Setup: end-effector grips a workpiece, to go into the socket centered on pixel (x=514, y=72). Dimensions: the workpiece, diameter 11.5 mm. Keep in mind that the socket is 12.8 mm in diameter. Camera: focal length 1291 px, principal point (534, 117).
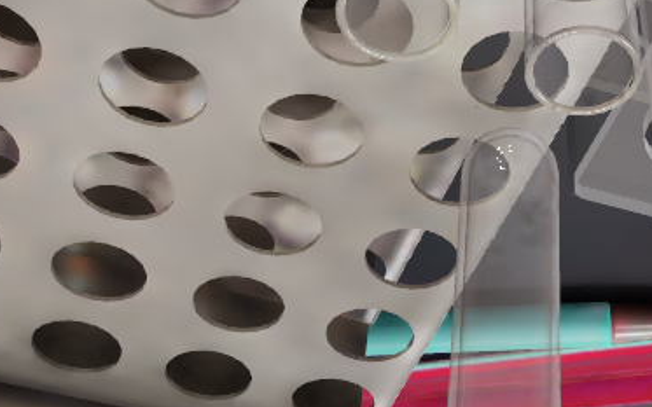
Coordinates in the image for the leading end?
(511, 139)

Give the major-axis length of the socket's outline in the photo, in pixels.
109 px

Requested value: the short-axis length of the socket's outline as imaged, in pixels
80 px

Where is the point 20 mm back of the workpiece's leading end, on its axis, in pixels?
(507, 272)

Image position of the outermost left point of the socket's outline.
(459, 72)

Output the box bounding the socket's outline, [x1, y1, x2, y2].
[460, 31, 569, 111]

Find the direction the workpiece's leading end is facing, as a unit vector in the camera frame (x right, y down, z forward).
[0.01, -0.73, 0.68]

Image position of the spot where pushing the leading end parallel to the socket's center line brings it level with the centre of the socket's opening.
(511, 127)

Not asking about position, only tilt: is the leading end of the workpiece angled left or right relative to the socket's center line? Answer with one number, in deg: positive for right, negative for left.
+1

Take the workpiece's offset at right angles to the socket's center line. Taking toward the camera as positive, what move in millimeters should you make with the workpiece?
9.0 mm

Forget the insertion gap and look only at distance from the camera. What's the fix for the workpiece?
Move it toward the camera.

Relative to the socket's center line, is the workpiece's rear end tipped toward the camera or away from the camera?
away
